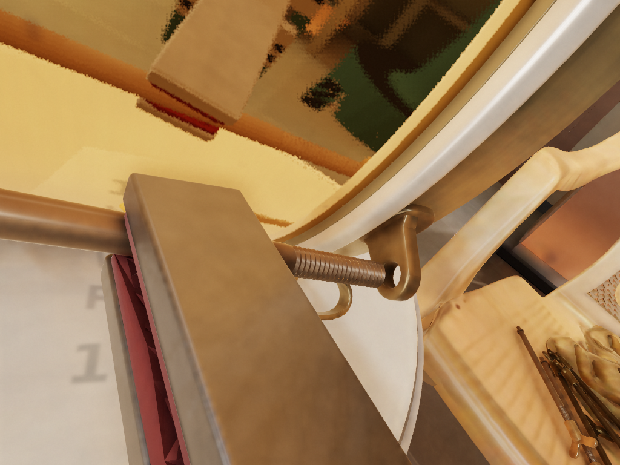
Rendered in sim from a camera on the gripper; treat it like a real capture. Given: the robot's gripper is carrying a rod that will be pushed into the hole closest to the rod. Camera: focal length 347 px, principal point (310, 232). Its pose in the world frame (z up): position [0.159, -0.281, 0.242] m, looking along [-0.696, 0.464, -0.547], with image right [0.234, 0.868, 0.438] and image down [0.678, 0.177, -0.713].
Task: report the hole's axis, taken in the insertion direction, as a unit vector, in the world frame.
[0.00, 1.00, 0.00]
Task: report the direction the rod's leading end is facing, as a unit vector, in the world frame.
[-0.07, 0.99, -0.08]
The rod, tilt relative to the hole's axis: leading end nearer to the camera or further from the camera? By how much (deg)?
further, 6 degrees
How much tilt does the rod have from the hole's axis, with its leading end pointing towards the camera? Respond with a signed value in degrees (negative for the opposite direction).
-6
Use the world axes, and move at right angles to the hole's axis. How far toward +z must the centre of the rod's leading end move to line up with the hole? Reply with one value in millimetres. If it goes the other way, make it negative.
0.6
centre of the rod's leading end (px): (377, 275)
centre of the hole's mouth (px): (389, 274)
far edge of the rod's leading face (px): (368, 273)
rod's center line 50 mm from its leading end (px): (161, 239)
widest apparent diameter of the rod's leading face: 26 px
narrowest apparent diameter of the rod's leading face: 19 px
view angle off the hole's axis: 49 degrees
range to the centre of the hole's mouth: 8.8 cm
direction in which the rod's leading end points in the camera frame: [0.81, 0.18, 0.55]
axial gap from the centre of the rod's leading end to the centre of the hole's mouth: 3.4 mm
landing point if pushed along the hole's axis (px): (388, 276)
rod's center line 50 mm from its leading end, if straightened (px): (156, 241)
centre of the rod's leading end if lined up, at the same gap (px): (379, 272)
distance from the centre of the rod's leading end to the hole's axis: 0.7 mm
